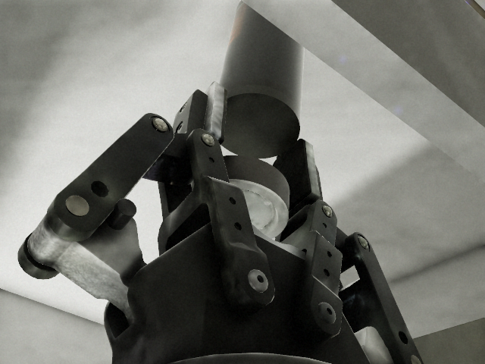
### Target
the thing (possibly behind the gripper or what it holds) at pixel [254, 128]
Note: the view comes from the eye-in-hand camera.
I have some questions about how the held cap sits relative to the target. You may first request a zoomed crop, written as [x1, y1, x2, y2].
[170, 70, 370, 270]
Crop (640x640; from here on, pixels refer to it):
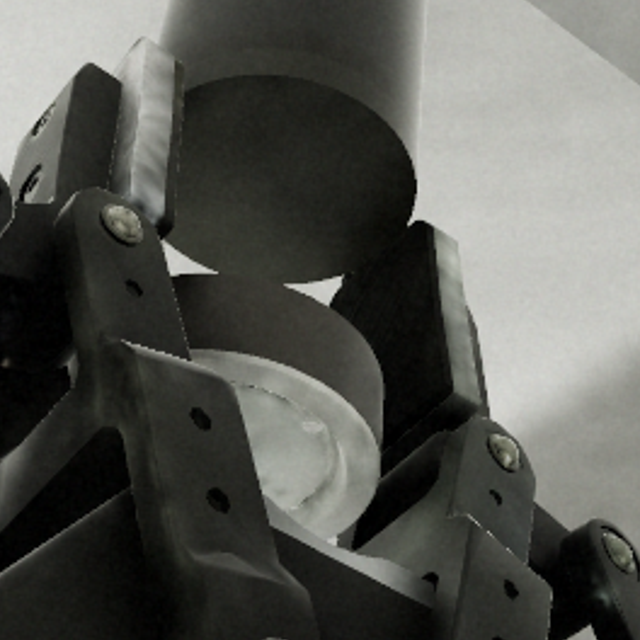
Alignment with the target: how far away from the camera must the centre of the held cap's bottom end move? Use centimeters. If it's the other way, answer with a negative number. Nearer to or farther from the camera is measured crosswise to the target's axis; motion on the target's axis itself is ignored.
-0.2
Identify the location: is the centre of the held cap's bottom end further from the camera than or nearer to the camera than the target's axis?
further
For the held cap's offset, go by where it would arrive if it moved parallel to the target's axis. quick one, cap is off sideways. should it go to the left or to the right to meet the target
to the right
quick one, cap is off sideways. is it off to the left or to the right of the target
to the left
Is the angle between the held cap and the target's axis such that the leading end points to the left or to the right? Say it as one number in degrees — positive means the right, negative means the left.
-1
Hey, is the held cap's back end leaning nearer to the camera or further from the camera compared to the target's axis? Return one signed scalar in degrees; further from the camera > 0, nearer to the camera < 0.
-2
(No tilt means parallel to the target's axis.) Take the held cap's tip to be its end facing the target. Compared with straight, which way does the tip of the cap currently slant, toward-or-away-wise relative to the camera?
Away from the camera
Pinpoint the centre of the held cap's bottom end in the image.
(223, 386)
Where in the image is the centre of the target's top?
(272, 187)
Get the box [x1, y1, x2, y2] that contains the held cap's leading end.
[65, 272, 383, 482]
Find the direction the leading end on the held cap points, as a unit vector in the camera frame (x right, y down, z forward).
[0.09, -0.75, 0.66]
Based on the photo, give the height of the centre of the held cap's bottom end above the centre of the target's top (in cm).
3.5 cm
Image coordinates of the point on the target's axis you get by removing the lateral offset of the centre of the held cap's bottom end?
(247, 381)
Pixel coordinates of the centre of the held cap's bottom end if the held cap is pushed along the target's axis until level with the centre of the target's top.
(250, 192)
